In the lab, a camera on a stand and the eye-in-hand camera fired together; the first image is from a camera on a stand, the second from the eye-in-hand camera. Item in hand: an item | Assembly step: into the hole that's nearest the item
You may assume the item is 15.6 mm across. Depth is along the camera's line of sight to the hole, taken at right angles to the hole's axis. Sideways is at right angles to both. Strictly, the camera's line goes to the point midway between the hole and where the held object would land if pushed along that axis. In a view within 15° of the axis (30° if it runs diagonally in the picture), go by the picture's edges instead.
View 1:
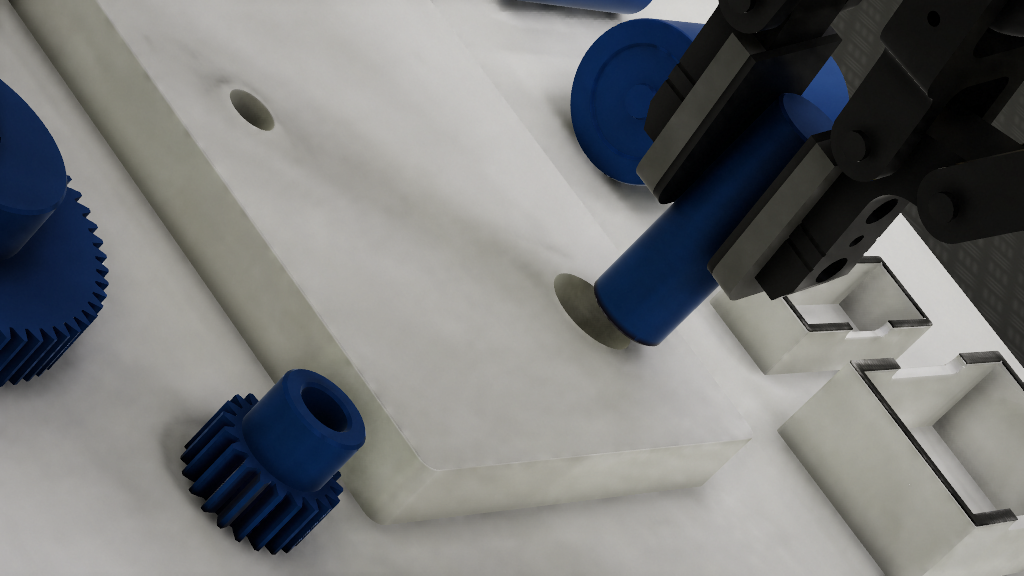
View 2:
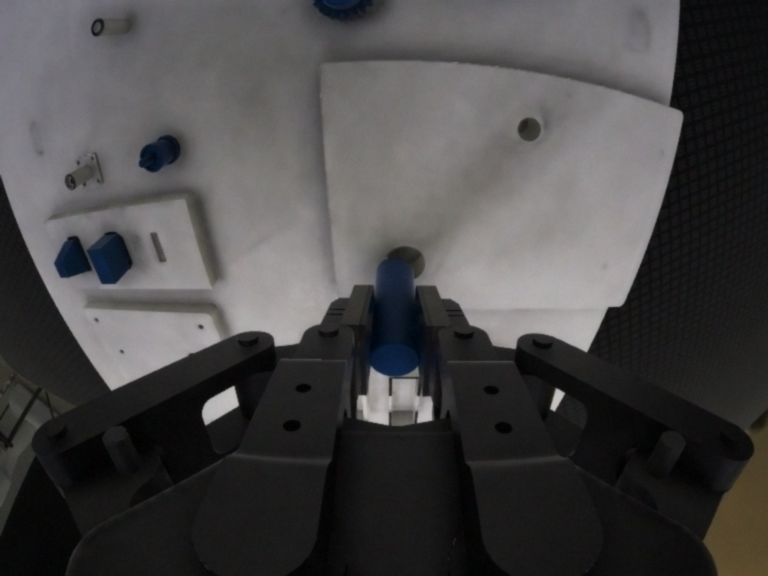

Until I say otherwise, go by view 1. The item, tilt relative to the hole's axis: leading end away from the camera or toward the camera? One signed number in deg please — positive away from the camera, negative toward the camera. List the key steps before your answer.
If it were straight, the item would be seen about 67° from end-on
It's seen about 66° from end-on
Its rear end leans 67 - 66 = 1° toward the camera, so its leading end points away from the camera
Answer: 1
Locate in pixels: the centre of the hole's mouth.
[592, 310]
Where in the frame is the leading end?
[626, 313]
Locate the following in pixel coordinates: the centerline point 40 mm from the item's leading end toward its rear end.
[779, 161]
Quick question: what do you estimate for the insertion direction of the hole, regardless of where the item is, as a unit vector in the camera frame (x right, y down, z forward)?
[-0.64, 0.65, 0.41]
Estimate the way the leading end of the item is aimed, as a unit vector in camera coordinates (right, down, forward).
[-0.63, 0.64, 0.43]
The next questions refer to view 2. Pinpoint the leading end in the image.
[394, 273]
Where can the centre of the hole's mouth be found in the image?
[404, 264]
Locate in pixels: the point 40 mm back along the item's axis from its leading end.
[394, 340]
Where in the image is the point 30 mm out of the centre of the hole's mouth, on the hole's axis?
[407, 310]
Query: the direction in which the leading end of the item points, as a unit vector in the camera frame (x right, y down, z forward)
[0.03, -0.58, 0.82]
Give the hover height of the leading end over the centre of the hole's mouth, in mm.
4.1 mm
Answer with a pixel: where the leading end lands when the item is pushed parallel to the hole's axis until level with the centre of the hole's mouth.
[394, 267]
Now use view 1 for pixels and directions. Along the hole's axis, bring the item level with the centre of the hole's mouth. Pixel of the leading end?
[611, 328]
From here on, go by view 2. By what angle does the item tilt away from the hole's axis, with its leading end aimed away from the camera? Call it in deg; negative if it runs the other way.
1
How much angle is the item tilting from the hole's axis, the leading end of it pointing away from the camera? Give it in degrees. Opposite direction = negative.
1
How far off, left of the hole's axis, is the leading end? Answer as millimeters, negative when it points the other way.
4.2
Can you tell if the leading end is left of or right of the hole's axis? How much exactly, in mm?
Left, 4.2 mm
